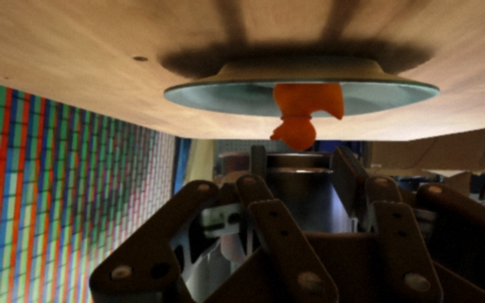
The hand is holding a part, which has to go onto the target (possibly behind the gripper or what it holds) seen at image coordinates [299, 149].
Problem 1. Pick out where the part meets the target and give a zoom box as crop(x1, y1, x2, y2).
crop(200, 90, 390, 280)
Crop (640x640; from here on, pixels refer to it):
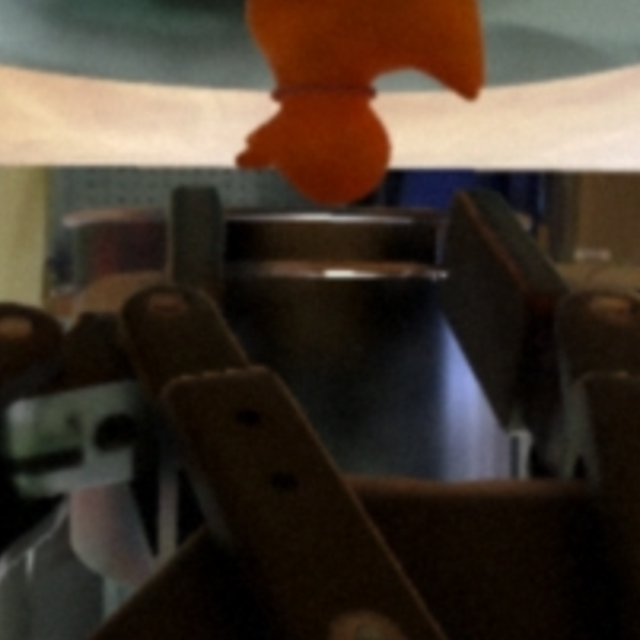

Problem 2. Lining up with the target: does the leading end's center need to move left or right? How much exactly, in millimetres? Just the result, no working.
Right, 8.9 mm

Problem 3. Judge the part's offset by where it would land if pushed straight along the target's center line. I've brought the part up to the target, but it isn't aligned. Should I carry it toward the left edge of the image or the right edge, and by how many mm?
The right edge, 8.9 mm

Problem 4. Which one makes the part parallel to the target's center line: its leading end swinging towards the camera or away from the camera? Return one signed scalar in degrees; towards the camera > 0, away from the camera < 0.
1

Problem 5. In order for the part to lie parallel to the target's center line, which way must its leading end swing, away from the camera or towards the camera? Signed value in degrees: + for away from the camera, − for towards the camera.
-1

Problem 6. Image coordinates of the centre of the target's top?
x=333, y=199

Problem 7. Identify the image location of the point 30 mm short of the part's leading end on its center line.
x=289, y=360

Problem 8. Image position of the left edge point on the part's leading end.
x=66, y=216

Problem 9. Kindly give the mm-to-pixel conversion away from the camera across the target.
0.2

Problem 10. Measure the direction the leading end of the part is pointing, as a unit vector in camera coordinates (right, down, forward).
[0.01, -1.00, 0.06]

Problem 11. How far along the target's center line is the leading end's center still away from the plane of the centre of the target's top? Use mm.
3.7 mm

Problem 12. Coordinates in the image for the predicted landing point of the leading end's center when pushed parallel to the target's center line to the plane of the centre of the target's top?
x=290, y=199

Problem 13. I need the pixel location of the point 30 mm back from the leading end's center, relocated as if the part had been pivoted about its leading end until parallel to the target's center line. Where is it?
x=288, y=360

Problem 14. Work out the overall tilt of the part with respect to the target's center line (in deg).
1°
